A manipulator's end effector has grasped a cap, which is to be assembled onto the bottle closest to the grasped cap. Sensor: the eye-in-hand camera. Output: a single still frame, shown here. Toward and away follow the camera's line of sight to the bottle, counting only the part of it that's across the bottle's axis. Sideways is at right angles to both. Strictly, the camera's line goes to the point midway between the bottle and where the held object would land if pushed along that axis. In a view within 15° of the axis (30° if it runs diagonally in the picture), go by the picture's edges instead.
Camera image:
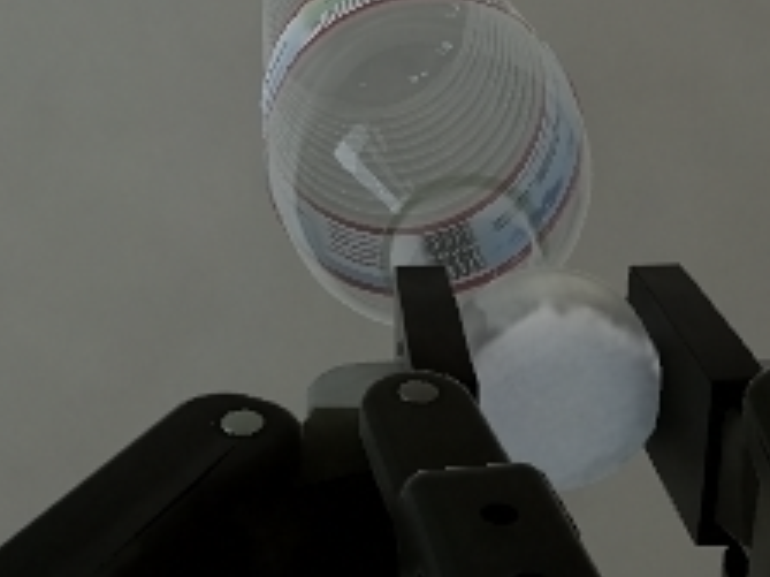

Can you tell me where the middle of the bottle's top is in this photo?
(475, 282)
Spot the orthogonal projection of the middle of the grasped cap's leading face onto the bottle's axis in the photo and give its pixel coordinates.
(506, 361)
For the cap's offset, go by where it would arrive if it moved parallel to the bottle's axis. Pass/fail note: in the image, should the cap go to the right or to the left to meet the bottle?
To the left
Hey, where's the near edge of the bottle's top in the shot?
(449, 221)
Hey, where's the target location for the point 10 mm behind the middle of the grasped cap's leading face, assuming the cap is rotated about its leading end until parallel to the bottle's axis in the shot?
(559, 402)
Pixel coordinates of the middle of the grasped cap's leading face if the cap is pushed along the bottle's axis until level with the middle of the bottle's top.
(506, 283)
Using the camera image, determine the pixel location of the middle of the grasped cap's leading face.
(541, 362)
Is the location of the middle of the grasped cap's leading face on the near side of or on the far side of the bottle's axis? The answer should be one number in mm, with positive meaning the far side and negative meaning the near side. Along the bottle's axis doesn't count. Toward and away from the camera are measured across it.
2.3
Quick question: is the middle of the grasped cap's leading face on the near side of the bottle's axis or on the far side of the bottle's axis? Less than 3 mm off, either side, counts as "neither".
neither
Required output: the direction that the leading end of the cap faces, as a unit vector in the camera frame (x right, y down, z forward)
[-0.01, -0.30, 0.95]
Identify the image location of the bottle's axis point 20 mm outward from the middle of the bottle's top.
(500, 346)
